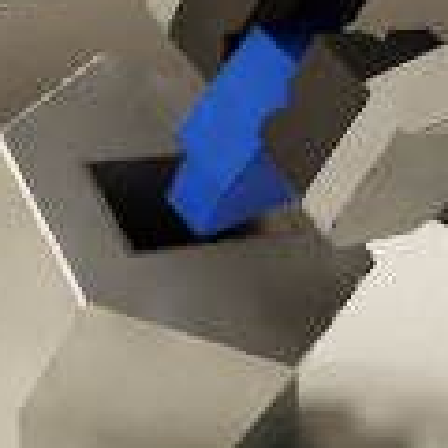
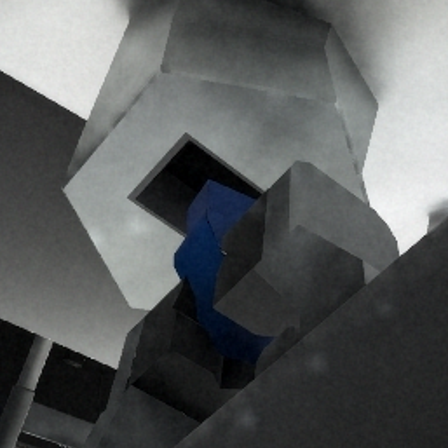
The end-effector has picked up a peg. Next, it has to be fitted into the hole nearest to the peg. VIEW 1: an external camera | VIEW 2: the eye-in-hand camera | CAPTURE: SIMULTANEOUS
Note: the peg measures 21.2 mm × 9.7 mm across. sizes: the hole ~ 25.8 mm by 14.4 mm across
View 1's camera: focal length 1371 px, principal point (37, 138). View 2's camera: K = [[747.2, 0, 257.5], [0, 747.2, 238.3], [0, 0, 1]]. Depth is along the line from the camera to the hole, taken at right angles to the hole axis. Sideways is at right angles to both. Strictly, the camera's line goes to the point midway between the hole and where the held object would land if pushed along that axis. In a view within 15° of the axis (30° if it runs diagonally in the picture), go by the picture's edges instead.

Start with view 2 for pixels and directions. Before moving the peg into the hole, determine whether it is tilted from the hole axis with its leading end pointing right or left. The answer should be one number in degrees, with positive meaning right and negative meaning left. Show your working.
Leading end at (250, 217)
20 mm back along its center line: (259, 312)
If it were straight, that would be at (251, 299)
The difference has a component of 8.7 px right
At about 7.51 px/mm, that's 8.7 / 7.51 = 1.2 mm
Its rear end leans asin(1.2 / 20) = 3° that way, so its leading end points left
Answer: -3

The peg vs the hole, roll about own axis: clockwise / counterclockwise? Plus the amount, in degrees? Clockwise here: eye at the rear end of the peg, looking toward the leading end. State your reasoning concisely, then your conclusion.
Across its leading end, its midline runs from (197, 194) to (300, 238)
Matched to the hole, that would run from (203, 187) to (293, 244)
So it's rolled about 10° counterclockwise
Answer: 10° counterclockwise

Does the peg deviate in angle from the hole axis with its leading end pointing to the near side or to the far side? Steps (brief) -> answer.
Leading end at (250, 217)
20 mm back along its center line: (259, 312)
If it were straight, that would be at (251, 299)
The difference has a component of 13.4 px to the far side
At about 5.81 px/mm, that's 13.4 / 5.81 = 2.3 mm
Its rear end leans asin(2.3 / 20) = 7° that way, so its leading end points to the near side
Answer: near side

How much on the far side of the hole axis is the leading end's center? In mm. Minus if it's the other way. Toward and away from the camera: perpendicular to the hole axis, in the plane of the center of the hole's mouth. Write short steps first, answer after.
View 2: leading end at (250, 217), hole at (223, 214)
View 1: leading end at (239, 196), hole at (192, 197)
Let g be the gap along the axis, d the offset away from view 2's camera, and s the offset to the right in view 2
s ≈ 4.3 mm
In view 2 it looks 0.2 mm out along the axis: 0.54 g + 0.84 d - 0.03 s = 0.2
In view 1 it looks 3.3 mm out along the axis: 0.77 g - 0.02 d - 0.63 s = 3.3
Solving: g = 7.7 mm, d = -4.5 mm
Answer: -4.5

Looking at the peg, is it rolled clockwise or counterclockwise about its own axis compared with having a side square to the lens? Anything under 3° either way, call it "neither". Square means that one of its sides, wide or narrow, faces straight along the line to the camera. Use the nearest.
clockwise
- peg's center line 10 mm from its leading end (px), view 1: (267, 138)
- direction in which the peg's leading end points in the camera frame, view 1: [-0.23, 0.70, 0.68]
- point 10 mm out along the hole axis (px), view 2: (222, 249)
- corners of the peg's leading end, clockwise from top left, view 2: (208, 179), (311, 224), (288, 252), (187, 210)
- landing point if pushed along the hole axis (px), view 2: (250, 191)
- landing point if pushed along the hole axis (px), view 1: (212, 235)

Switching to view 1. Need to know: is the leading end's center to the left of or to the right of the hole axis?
right

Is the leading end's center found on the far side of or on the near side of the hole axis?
near side
